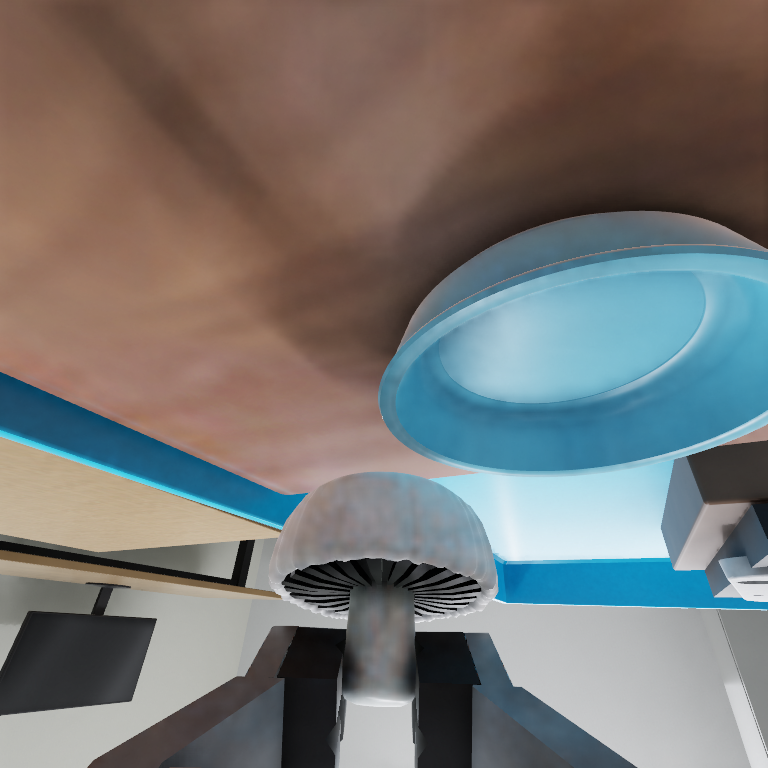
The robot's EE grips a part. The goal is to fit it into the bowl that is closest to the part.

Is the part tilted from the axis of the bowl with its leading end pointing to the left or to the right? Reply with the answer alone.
Left
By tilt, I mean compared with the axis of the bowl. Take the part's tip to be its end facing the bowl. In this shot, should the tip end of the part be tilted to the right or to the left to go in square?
It should be tilted to the right.
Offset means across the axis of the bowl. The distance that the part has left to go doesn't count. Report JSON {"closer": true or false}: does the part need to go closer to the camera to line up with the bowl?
{"closer": true}
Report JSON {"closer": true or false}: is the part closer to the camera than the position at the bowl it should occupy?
{"closer": false}
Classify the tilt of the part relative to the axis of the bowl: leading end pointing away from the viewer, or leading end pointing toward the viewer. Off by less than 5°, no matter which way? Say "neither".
Away
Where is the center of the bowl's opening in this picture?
[573, 412]
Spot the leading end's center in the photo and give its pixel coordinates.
[385, 506]
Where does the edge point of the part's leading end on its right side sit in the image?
[463, 502]
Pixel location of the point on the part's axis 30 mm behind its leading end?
[379, 663]
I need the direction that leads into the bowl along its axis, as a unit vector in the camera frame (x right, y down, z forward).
[0.05, -0.84, 0.53]
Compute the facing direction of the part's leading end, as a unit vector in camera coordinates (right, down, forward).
[0.04, -0.73, 0.68]
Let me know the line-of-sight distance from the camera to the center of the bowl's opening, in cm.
8.1 cm
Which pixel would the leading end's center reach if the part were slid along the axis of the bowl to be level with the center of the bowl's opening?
[387, 459]
